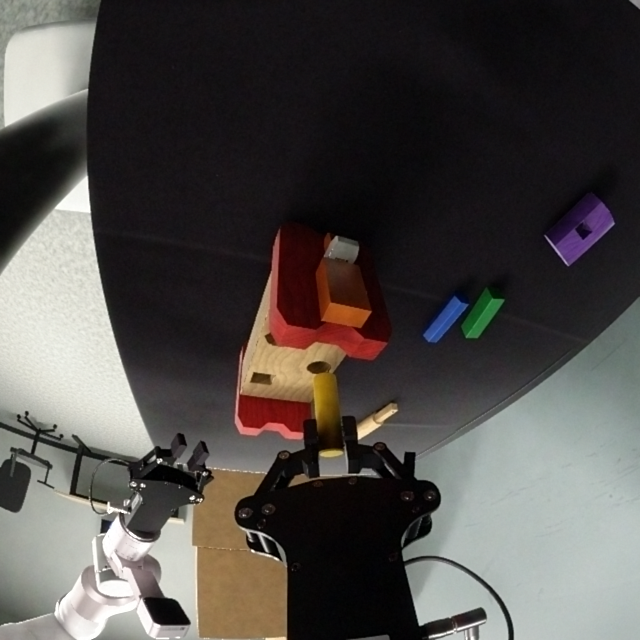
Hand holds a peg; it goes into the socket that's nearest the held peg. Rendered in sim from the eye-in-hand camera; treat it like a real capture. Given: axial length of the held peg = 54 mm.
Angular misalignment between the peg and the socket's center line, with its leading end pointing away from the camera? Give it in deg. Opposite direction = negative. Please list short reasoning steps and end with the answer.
Leading end at [324, 377]
50 mm back along its center line: [331, 447]
If it were straight, that would be at [330, 447]
The difference has a component of 0.2 px away from the camera
At about 0.47 px/mm, that's 0.2 / 0.47 = 0.4 mm
Its rear end leans asin(0.4 / 50) = 0° that way
So: 0

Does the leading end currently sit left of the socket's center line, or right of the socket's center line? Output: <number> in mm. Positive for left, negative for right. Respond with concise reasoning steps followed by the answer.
Leading end at [324, 377], socket at [318, 367]
Gap along the axis ≈ 6.0 mm
Pushed straight in, it lands at [323, 369]
Its miss has a component of 4.8 px right
Scale that way ≈ 1.46 px/mm
Offset = 4.8 / 1.46 = 3.3 mm
So: -3.3
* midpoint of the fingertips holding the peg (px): [329, 429]
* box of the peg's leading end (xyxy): [313, 371, 335, 382]
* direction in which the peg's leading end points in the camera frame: [-0.07, -0.76, 0.64]
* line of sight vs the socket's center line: 58°
